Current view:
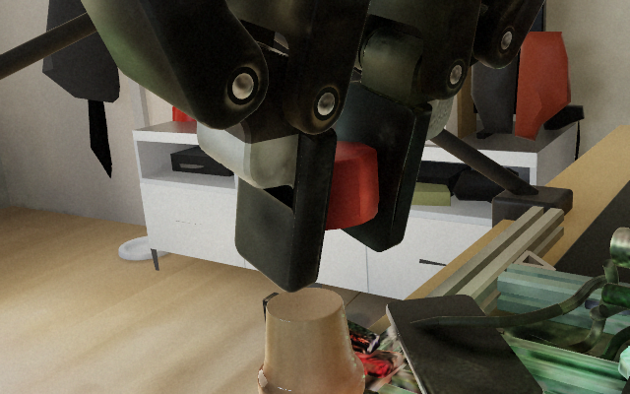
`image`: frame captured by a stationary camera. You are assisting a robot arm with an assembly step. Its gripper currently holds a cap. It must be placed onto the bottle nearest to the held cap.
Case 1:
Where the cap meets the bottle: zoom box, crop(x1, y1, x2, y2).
crop(190, 130, 430, 370)
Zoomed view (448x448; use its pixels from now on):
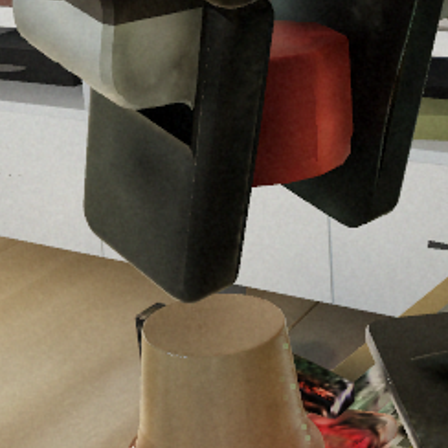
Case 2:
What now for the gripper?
Shift the cap 6.4 mm left and 3.8 mm to the near side. Then push it straight on.
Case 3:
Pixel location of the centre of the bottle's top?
(213, 322)
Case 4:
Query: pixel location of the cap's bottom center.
(252, 154)
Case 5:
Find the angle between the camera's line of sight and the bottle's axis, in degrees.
65
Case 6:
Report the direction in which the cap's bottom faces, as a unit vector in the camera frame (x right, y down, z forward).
[0.07, 0.96, 0.28]
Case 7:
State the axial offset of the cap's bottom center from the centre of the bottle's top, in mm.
20.5
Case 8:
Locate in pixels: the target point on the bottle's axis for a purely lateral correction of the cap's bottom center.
(200, 168)
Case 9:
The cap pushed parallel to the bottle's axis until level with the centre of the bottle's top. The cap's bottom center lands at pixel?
(262, 306)
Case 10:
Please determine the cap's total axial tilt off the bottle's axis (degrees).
1
